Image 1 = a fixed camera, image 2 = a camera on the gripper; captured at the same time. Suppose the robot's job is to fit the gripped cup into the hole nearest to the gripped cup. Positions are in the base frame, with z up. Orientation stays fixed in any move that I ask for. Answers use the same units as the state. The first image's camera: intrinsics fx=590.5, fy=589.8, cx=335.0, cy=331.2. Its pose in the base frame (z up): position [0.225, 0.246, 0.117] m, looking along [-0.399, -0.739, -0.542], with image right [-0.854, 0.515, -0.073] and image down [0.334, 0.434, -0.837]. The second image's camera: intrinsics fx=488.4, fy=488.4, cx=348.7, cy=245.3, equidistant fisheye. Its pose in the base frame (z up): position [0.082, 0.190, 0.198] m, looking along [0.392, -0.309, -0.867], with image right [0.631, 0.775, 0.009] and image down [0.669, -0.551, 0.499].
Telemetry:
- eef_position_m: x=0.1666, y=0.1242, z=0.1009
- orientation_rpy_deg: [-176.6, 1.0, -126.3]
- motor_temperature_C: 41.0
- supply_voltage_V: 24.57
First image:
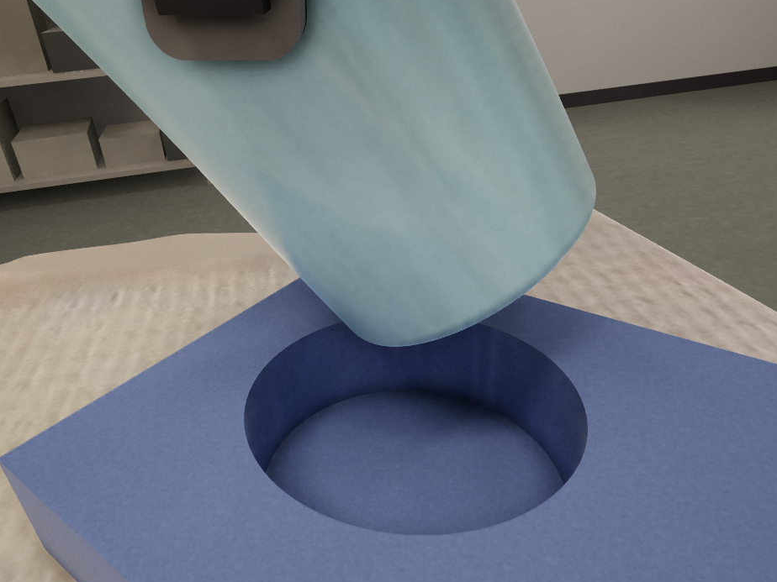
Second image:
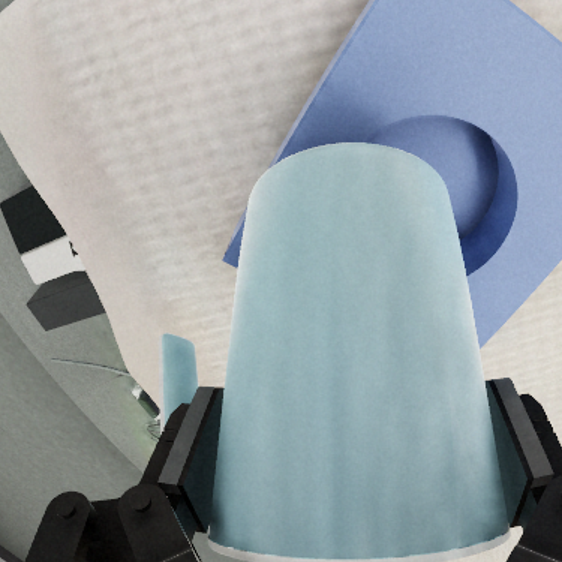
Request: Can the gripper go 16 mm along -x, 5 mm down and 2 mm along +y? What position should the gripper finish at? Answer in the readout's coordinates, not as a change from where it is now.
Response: x=0.1506, y=0.1262, z=0.0959
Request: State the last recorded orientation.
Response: [-176.6, 1.0, -126.3]
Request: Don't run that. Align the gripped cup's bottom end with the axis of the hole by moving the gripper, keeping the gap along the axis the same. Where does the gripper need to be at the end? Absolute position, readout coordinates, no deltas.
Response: x=0.1956, y=0.1391, z=0.1009
